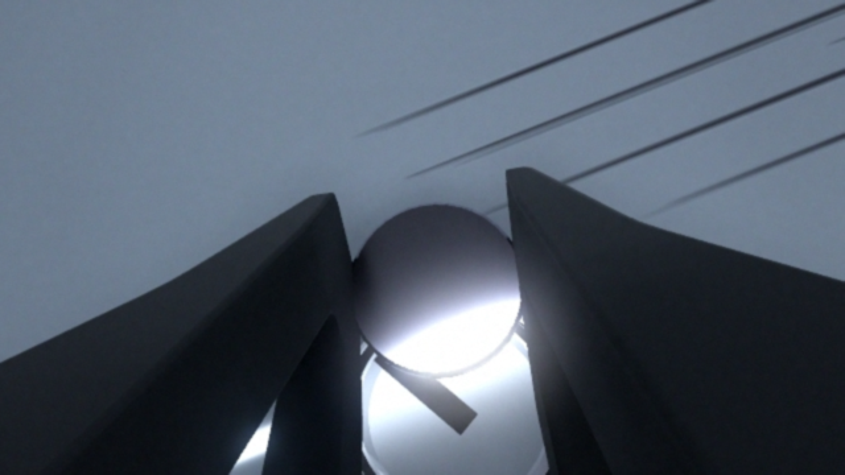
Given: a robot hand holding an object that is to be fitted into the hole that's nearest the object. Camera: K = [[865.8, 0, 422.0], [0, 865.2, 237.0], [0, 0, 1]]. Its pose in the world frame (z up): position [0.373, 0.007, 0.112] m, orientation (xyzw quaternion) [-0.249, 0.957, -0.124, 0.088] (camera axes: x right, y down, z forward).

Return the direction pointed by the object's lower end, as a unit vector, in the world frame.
[0.00, 0.00, -1.00]
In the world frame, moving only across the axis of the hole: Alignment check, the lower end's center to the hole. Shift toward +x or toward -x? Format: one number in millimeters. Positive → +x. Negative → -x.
-7.4
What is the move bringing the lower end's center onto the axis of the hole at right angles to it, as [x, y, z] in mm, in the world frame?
[-7.4, 10.4, 0.0]
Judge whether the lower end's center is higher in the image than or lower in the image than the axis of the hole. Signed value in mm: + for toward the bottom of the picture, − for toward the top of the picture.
-12.7
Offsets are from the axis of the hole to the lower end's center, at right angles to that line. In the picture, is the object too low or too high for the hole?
It's too high in the picture.
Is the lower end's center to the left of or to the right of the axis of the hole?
left
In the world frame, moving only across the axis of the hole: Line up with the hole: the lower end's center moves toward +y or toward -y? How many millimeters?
10.4 mm +y
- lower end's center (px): [438, 292]
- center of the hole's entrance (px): [452, 408]
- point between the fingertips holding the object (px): [428, 231]
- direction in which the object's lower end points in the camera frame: [0.11, 0.28, 0.95]
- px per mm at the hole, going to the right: 8.6
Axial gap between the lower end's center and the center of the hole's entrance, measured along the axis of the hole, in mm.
Hard to tell when looking along the axis: about 0 to 10 mm. A side view would settle it.
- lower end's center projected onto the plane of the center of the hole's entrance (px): [442, 302]
